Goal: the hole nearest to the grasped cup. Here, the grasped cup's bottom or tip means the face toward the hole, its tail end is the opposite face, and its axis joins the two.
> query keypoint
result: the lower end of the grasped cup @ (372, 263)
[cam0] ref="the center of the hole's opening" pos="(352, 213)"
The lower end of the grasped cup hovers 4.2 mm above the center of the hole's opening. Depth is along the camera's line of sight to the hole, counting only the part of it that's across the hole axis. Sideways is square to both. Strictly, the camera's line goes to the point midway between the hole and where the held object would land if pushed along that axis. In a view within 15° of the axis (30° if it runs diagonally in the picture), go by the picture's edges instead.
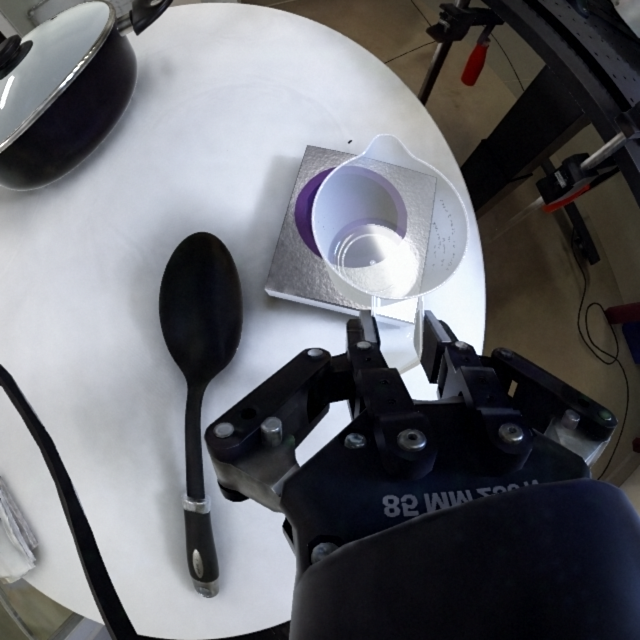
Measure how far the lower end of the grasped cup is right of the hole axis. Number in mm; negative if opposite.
29.5

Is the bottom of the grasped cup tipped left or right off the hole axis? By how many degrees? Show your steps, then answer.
Bottom at (372, 263)
50 mm back along its center line: (383, 241)
If it were straight, that would be at (387, 241)
The difference has a component of 3.8 px left
At about 1.66 px/mm, that's 3.8 / 1.66 = 2.3 mm
Its tail end leans asin(2.3 / 50) = 3° that way, so its bottom points right
So: right, 3°

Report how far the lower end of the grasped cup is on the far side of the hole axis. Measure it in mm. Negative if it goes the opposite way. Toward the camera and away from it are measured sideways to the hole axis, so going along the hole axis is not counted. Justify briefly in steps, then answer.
Bottom at (372, 263), hole at (352, 213)
Gap along the axis ≈ 4.2 mm
Pushed straight in, it lands at (371, 264)
Its miss has a component of 39.4 px towards the camera
Scale that way ≈ 1.19 px/mm
Offset = 39.4 / 1.19 = 33.1 mm
So: -33.1
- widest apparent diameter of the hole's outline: 94 px
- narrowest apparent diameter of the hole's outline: 83 px
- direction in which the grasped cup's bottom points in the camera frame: [0.03, 0.10, 0.99]
